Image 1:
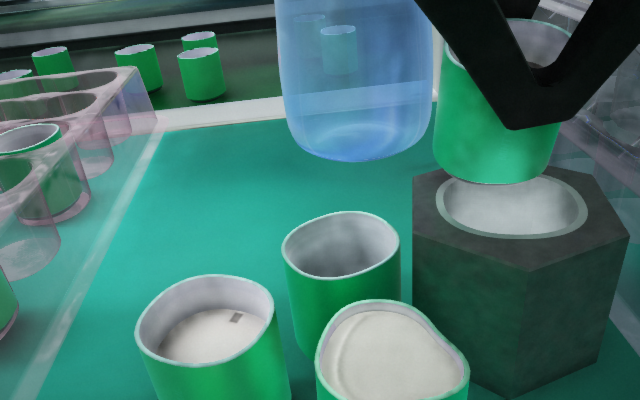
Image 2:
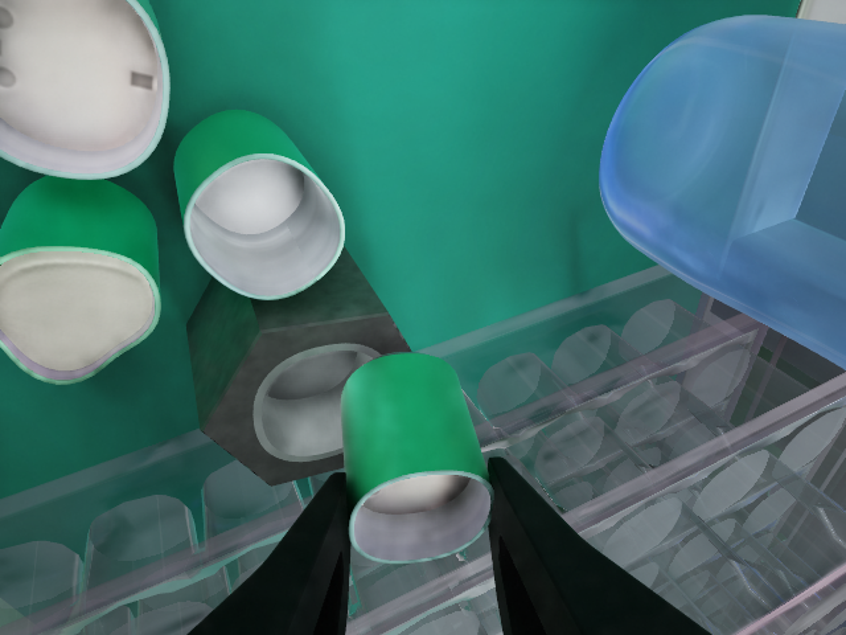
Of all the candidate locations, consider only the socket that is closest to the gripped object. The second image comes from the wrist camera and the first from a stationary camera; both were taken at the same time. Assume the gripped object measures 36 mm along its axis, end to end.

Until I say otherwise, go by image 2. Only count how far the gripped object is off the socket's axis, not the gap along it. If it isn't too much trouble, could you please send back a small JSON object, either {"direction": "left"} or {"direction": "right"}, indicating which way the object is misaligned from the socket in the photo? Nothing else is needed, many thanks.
{"direction": "right"}
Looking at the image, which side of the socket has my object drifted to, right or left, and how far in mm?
Right, 17 mm
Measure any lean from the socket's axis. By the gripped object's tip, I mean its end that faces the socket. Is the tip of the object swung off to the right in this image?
Yes.
